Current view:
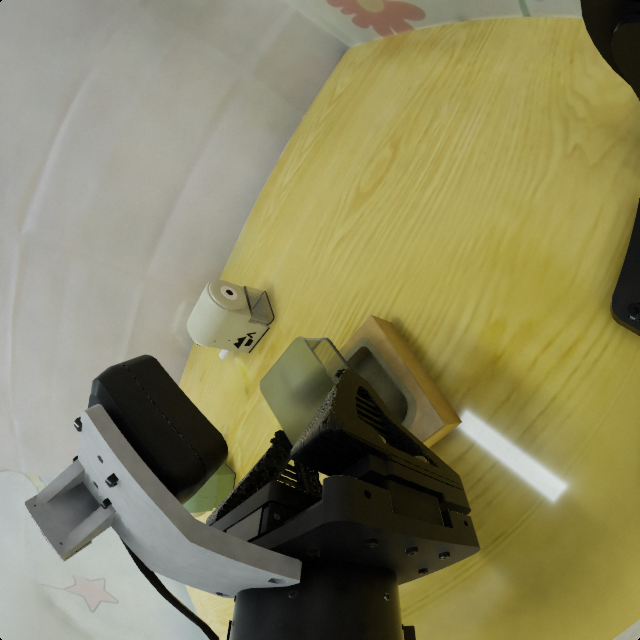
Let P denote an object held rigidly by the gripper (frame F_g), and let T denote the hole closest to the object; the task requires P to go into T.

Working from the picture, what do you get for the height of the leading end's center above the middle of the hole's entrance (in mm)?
27.5 mm
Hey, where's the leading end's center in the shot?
(328, 396)
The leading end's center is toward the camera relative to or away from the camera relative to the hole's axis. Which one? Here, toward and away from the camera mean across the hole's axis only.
Away
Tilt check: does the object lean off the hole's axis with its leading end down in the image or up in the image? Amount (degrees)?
Up, 10.2°
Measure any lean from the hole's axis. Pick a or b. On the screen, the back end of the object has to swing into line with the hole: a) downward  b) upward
b
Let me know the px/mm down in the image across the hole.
1.5
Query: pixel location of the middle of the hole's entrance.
(361, 400)
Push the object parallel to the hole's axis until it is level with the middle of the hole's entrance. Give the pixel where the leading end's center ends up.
(357, 398)
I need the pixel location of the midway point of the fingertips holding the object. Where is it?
(322, 406)
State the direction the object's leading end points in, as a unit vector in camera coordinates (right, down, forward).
[0.61, 0.06, 0.79]
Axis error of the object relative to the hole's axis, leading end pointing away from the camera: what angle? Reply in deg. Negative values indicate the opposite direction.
+8.7
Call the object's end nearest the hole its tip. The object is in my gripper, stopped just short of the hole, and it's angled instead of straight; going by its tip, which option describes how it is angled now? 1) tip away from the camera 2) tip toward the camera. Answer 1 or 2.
1
